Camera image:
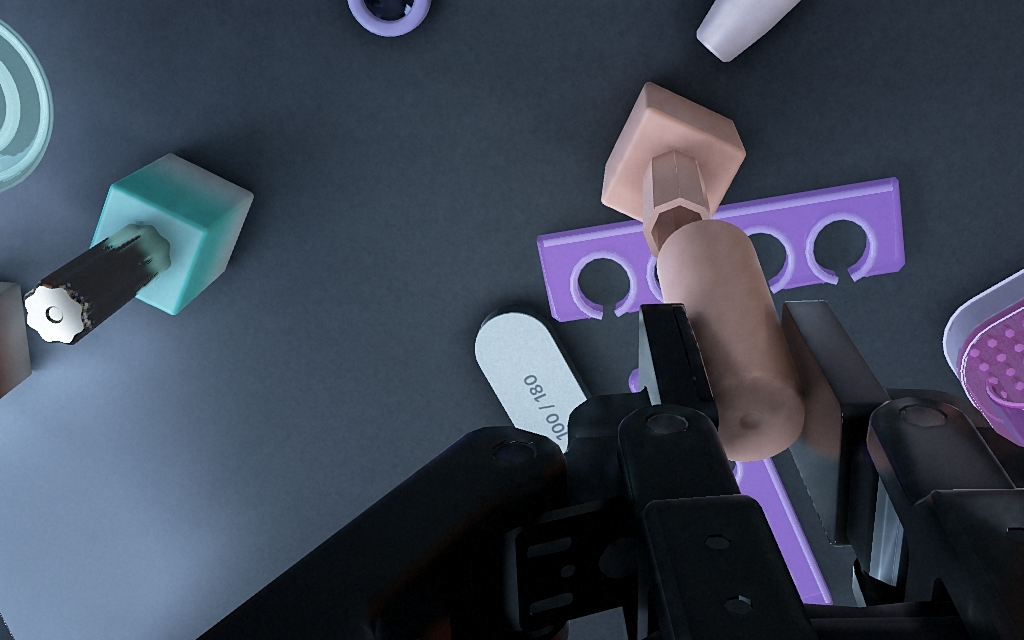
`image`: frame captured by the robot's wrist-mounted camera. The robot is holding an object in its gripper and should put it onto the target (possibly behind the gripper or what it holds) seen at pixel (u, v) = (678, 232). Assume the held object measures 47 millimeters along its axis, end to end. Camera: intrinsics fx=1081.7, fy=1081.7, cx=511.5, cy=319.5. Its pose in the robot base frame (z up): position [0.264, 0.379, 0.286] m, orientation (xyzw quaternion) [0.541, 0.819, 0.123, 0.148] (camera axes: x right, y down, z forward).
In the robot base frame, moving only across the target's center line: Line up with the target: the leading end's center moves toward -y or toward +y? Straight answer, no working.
-y
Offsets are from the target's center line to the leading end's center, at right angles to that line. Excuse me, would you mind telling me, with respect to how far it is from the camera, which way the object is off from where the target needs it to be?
Too far from the camera
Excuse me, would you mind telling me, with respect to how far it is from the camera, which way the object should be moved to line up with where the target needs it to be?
Nearer the camera
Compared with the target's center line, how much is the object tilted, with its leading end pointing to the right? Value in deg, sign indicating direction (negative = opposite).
-3
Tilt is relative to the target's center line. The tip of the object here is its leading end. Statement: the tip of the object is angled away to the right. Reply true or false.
false
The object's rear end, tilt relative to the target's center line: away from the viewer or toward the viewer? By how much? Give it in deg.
Away, 12°
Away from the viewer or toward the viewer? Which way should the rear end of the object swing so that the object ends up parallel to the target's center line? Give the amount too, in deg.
Toward, 12°
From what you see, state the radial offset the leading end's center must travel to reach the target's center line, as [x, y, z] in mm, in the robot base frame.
[0.1, -4.9, 0.0]
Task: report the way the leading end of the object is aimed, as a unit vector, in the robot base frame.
[-0.14, -0.16, -0.98]
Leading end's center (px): [706, 263]
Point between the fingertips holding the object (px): [730, 359]
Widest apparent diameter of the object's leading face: 100 px
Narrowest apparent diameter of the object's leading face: 84 px
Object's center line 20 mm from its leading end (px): [723, 322]
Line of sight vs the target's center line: 17°
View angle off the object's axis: 31°
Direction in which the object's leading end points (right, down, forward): [0.01, -0.53, 0.85]
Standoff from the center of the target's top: 14 mm
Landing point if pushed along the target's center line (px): [702, 241]
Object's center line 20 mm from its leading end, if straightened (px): [712, 301]
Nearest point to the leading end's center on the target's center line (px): [681, 253]
